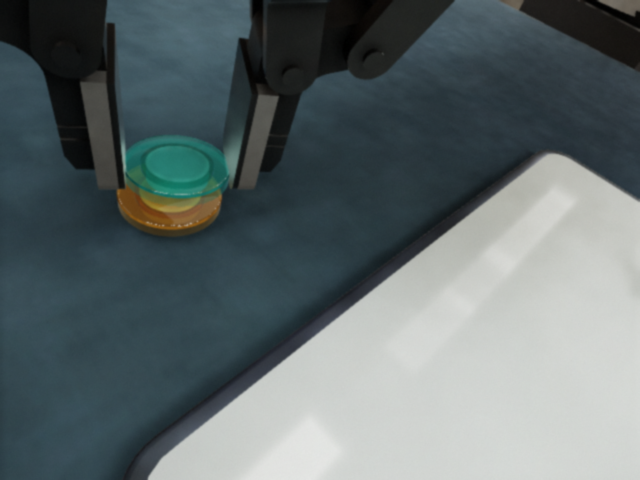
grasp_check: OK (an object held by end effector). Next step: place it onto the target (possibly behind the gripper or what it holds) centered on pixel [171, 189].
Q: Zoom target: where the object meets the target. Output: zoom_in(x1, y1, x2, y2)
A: zoom_in(80, 70, 270, 260)
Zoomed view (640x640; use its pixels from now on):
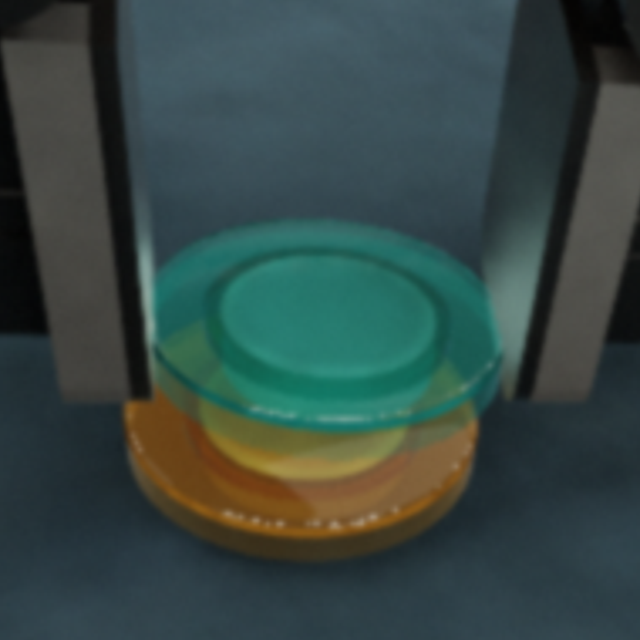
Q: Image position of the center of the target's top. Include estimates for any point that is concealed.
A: [307, 400]
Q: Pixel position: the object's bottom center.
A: [328, 362]
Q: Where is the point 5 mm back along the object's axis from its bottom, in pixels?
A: [330, 317]
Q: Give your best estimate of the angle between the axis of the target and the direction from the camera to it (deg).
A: 48 degrees
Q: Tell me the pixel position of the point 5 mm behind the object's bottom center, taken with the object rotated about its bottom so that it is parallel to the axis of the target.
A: [329, 319]
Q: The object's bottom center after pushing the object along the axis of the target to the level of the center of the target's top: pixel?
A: [328, 386]
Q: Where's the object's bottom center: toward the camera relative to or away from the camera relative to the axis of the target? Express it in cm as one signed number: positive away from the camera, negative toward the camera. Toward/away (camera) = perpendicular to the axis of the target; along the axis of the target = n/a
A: 0.21
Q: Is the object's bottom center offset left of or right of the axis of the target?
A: right
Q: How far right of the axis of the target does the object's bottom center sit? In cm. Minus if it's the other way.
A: 0.18
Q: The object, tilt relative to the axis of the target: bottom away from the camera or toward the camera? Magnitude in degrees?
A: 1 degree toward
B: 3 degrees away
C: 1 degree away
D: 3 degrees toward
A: D
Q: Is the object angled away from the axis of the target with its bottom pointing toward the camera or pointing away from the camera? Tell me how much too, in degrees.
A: toward, 3 degrees
